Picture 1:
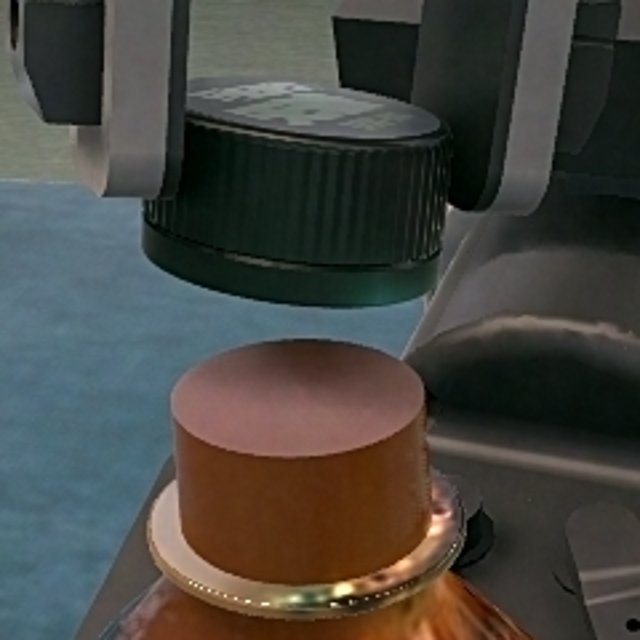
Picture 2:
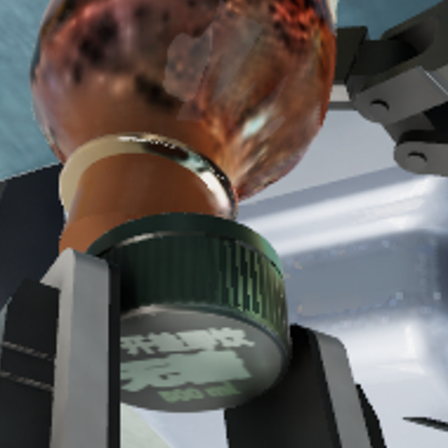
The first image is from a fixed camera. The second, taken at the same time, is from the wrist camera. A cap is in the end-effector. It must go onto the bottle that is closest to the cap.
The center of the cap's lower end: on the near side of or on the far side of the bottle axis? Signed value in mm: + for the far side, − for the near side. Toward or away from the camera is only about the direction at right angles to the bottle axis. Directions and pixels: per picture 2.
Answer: -10.8
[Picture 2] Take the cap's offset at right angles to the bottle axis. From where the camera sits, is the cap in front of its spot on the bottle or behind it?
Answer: in front
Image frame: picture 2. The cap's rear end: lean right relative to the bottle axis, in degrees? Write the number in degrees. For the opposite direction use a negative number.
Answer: 10
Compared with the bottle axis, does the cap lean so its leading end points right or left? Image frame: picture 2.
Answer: left
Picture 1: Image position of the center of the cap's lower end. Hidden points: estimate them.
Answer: (290, 261)
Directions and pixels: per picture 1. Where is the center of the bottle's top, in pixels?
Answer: (298, 392)
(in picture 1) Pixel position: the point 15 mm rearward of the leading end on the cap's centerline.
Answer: (306, 115)
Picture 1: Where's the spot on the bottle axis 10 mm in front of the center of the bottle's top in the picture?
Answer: (295, 299)
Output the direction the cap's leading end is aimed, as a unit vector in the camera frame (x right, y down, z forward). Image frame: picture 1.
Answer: [-0.12, 0.90, 0.41]
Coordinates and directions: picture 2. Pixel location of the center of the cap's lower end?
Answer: (178, 275)
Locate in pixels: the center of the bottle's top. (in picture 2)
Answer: (130, 262)
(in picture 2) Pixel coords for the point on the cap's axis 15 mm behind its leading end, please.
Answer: (182, 362)
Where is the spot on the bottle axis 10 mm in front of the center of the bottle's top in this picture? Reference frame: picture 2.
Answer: (118, 311)
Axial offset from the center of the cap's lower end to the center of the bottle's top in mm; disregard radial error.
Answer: 8.3 mm
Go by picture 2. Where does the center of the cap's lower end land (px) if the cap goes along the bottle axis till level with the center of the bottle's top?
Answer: (186, 233)
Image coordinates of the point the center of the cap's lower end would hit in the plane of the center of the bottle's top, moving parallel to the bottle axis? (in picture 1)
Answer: (293, 334)
